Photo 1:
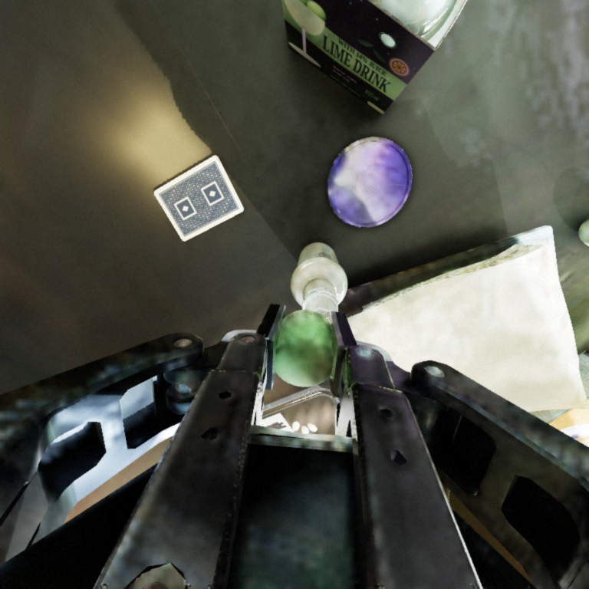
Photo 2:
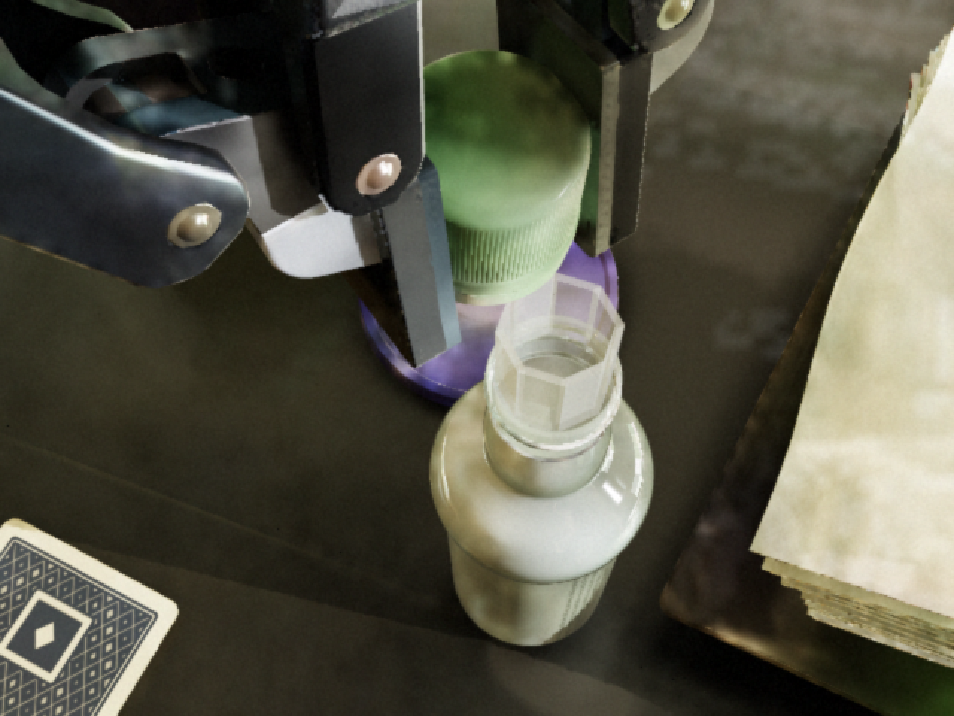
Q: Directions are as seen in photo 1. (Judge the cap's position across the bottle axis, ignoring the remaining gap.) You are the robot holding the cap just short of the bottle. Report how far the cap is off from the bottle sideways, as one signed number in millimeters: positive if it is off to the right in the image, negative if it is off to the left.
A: -8.1 mm

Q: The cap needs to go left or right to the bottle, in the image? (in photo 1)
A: Right

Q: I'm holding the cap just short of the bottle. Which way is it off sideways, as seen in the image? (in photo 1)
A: Left.

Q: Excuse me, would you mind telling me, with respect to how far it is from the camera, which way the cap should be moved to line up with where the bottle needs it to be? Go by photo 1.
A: Farther from the camera

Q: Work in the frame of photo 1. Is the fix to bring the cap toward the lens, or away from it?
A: Away from the lens, 9.7 mm.

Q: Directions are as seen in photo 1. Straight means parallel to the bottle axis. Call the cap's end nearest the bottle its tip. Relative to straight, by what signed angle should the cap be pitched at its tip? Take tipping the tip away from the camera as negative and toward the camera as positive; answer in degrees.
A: -4°
